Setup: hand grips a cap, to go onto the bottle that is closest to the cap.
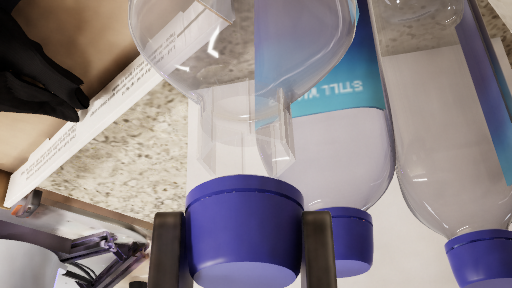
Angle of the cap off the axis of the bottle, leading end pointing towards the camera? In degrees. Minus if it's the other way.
-1
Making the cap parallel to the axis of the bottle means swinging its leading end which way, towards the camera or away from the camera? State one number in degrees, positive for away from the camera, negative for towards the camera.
-1
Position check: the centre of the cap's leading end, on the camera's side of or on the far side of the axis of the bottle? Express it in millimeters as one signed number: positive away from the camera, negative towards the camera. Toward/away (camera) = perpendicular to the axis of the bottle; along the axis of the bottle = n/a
7.6
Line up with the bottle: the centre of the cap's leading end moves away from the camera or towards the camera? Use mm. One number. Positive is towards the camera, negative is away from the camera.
7.6
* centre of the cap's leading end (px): (244, 200)
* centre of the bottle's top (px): (246, 160)
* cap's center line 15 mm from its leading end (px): (244, 253)
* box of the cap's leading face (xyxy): [185, 171, 303, 223]
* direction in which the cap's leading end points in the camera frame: [-0.01, -0.84, 0.54]
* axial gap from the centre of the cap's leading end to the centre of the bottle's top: 8.0 mm
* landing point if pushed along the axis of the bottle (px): (244, 174)
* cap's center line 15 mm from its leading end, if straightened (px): (246, 254)
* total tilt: 1°
